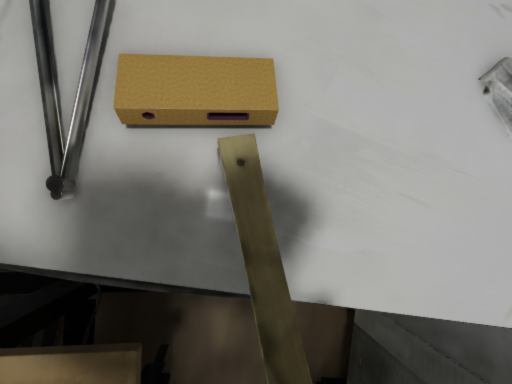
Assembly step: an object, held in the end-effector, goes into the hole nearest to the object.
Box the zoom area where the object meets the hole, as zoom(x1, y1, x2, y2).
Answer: zoom(100, 70, 360, 330)
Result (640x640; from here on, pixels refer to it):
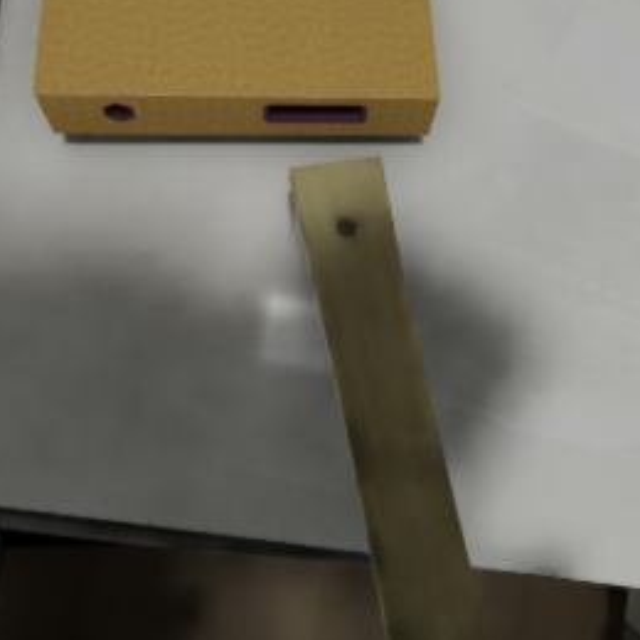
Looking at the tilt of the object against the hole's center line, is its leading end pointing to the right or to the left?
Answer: Left
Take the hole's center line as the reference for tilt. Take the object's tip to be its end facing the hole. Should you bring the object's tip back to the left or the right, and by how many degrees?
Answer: The right, 8°
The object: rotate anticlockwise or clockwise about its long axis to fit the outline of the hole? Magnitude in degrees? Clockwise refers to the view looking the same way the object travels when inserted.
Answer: Anticlockwise, 1°
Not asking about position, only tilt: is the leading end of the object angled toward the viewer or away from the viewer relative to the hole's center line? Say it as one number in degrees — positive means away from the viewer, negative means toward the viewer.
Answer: 4
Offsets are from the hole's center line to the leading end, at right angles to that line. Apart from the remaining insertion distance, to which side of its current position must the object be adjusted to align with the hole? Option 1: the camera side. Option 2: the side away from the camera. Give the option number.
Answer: 2
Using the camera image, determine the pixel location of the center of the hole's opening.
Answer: [315, 114]
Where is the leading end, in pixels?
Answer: [334, 165]
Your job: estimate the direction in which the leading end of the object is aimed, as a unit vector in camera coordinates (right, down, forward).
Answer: [-0.21, -0.90, 0.39]
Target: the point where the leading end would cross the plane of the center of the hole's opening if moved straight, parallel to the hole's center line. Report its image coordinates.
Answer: [331, 106]
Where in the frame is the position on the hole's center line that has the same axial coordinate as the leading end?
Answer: [318, 173]
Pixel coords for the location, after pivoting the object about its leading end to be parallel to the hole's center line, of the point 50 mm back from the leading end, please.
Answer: [344, 344]
